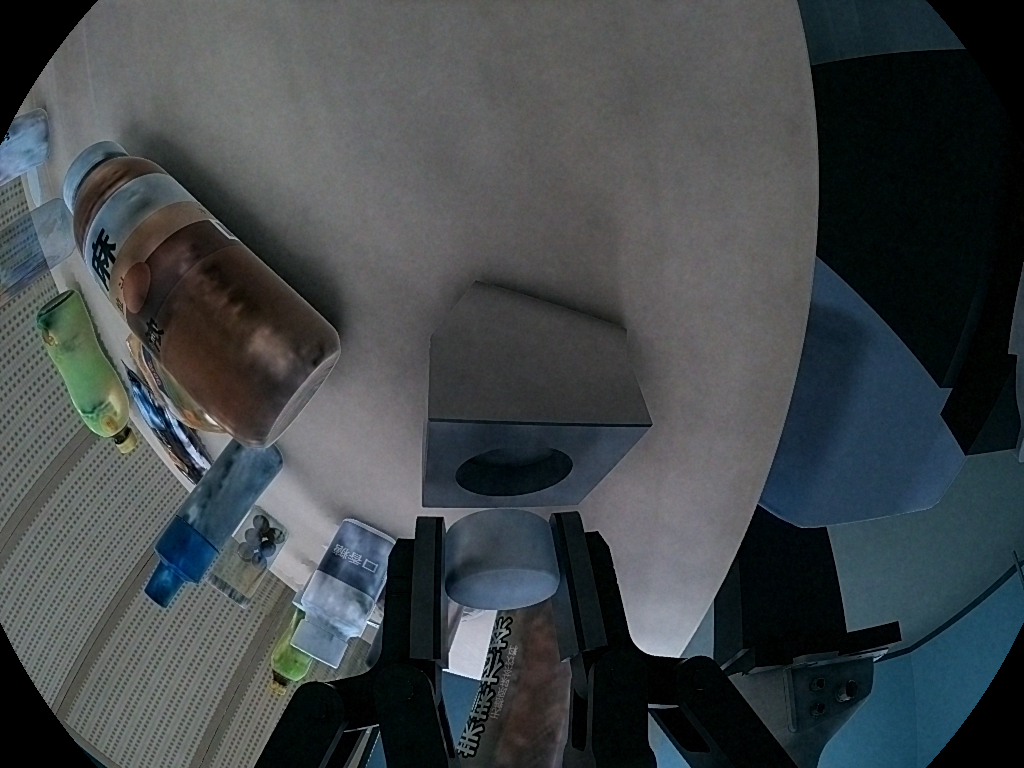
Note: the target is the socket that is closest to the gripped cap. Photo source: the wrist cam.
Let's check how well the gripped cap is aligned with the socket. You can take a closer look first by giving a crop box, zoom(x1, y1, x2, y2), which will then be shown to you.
zoom(370, 370, 650, 650)
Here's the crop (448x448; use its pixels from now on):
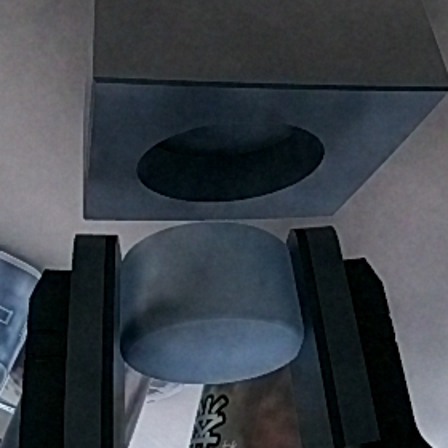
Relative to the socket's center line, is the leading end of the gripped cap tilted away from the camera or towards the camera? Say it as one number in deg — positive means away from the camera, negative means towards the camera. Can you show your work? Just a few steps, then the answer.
If it were straight, the gripped cap would be seen about 74° from end-on
It's seen about 59° from end-on
Its back end leans 74 - 59 = 15° towards the camera, so its leading end points away from the camera
Final answer: 15
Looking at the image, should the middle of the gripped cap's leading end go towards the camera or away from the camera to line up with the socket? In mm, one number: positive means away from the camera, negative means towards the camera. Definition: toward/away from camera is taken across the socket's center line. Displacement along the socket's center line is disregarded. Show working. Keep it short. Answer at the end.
Leading end at (206, 266), socket at (231, 167)
Gap along the axis ≈ 16.4 mm
Pushed straight in, it lands at (198, 181)
Its miss has a component of 10.9 px away from the camera
Scale that way ≈ 2.22 px/mm
Offset = 10.9 / 2.22 = 4.9 mm
Final answer: -4.9
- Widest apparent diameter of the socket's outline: 189 px
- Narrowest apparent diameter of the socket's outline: 78 px
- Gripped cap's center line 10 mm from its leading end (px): (210, 316)
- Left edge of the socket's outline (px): (137, 176)
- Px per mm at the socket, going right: 5.6
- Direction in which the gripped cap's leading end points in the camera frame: [-0.09, -0.60, 0.80]
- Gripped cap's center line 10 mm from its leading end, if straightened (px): (211, 321)
